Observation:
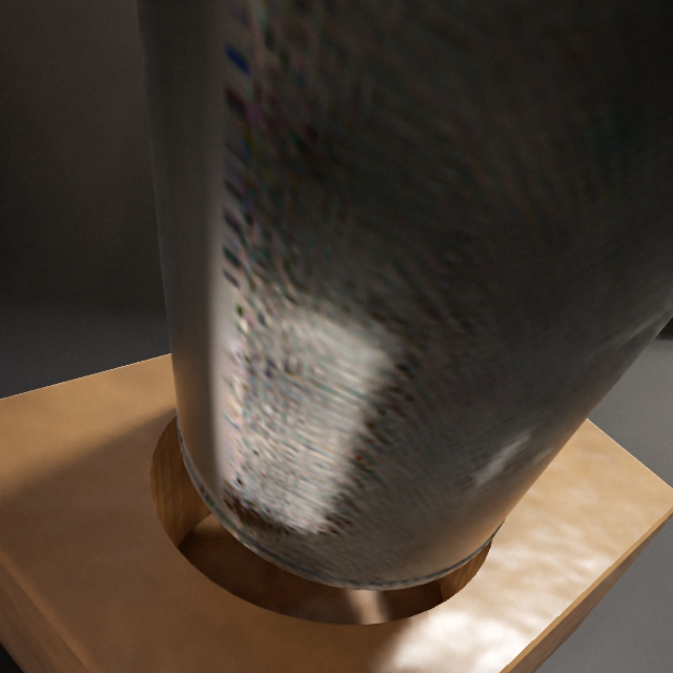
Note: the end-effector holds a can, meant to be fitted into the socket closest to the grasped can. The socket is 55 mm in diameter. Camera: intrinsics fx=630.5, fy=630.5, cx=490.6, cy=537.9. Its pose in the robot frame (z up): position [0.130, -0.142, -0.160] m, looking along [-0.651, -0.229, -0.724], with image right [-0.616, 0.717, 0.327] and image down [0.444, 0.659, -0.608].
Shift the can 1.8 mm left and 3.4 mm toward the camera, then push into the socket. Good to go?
No. Tilt the can's tail end 3 degrees left and 12 degrees away from the camera, pivoting on its leading end. Then make that move, and guide it straight in.
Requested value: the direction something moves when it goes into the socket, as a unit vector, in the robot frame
[0.00, 0.00, -1.00]
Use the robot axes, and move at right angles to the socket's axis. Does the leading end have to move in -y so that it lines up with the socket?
no
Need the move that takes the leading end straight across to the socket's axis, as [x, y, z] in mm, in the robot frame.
[3.7, 0.8, 0.0]
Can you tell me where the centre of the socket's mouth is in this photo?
[338, 480]
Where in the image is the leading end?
[360, 436]
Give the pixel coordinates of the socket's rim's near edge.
[303, 622]
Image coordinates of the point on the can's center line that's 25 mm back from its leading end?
[399, 328]
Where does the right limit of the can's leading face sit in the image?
[512, 482]
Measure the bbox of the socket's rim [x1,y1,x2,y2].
[151, 371, 494, 624]
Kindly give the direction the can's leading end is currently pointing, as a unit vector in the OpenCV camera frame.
[-0.37, 0.42, 0.83]
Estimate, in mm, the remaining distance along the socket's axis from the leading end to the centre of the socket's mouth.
7.6 mm
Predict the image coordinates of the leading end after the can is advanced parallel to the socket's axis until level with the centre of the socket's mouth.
[352, 469]
